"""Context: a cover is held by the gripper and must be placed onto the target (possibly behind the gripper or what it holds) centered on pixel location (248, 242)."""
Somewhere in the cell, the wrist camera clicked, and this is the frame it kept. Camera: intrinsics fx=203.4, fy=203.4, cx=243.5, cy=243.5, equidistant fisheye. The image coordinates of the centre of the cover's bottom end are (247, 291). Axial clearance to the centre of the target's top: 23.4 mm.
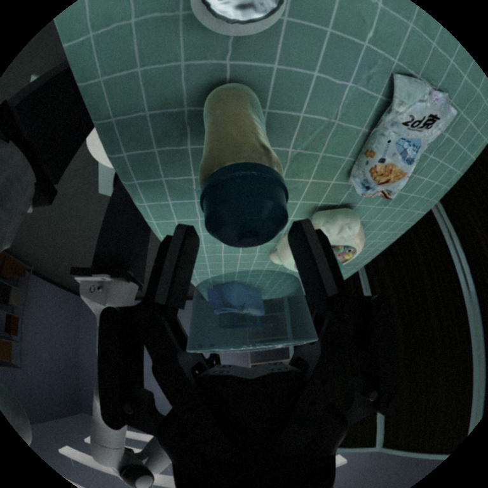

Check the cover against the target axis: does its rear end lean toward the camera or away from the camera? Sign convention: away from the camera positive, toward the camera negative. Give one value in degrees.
-4
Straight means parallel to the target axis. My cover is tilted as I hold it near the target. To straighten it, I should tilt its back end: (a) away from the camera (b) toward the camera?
a
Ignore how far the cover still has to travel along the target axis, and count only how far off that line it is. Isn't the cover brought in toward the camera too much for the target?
No
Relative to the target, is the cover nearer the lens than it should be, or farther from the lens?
Farther
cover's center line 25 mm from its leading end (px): (252, 346)
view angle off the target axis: 63 deg
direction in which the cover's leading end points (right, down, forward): [-0.07, -0.85, 0.52]
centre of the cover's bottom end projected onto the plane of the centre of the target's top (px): (243, 245)
